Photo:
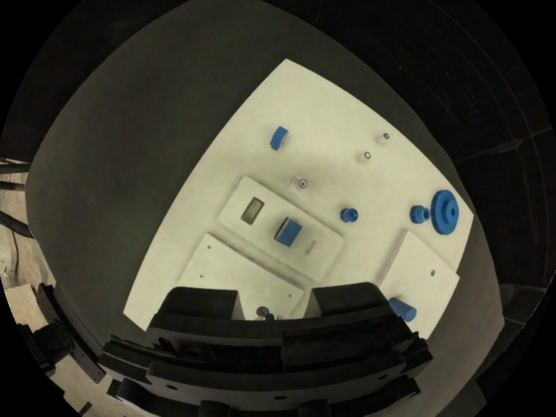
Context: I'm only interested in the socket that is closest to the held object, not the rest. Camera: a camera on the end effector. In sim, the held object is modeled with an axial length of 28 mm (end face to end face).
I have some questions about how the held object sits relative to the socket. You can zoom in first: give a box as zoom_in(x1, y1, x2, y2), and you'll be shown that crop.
zoom_in(220, 230, 320, 330)
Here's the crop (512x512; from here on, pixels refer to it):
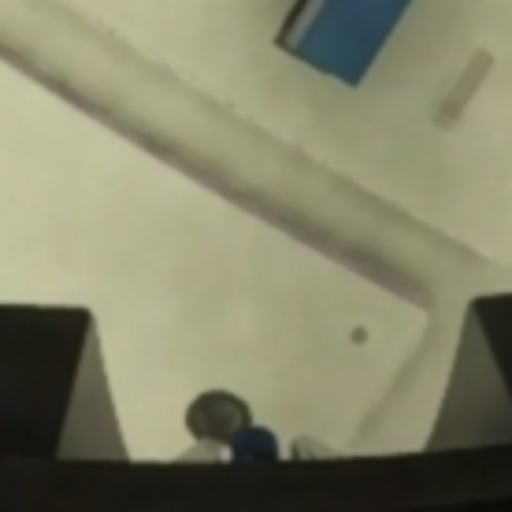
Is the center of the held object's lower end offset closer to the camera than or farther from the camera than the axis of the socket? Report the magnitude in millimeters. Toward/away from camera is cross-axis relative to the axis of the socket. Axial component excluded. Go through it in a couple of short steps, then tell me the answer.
Leading end at (254, 444), socket at (218, 419)
Gap along the axis ≈ 17.7 mm
Pushed straight in, it lands at (250, 402)
Its miss has a component of 15.8 px closer to the camera
Scale that way ≈ 4.5 px/mm
Offset = 15.8 / 4.5 = 3.5 mm
Final answer: Closer, 3.5 mm
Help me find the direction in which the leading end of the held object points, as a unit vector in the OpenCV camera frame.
[-0.07, 0.08, 0.99]
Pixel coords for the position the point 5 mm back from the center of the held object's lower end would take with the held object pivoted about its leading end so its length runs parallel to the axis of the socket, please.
(255, 457)
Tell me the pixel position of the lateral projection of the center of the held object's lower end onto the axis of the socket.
(219, 462)
